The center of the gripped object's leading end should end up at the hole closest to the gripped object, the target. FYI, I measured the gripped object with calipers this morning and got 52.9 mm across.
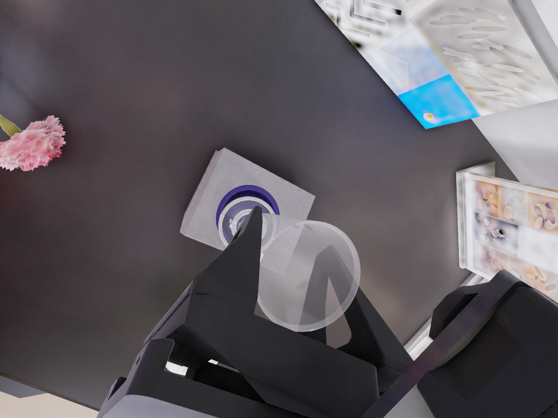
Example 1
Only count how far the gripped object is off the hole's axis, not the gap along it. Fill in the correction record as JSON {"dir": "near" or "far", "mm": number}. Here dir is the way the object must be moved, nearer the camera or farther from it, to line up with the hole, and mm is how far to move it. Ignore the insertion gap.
{"dir": "far", "mm": 6.0}
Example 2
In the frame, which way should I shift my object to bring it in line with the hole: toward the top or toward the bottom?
top
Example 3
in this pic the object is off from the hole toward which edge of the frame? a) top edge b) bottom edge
b
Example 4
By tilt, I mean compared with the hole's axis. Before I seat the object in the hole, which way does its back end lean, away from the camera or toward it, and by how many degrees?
Toward the camera, by 7 degrees.
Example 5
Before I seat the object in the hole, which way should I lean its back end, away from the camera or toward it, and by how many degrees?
Away from the camera, by 7 degrees.
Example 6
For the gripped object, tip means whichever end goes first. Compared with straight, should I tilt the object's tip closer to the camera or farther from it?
Closer to the camera.
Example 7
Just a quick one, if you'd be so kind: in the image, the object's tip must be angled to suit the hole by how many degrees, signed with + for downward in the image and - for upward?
+6°
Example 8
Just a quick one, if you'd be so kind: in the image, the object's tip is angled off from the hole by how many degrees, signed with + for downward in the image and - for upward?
-6°
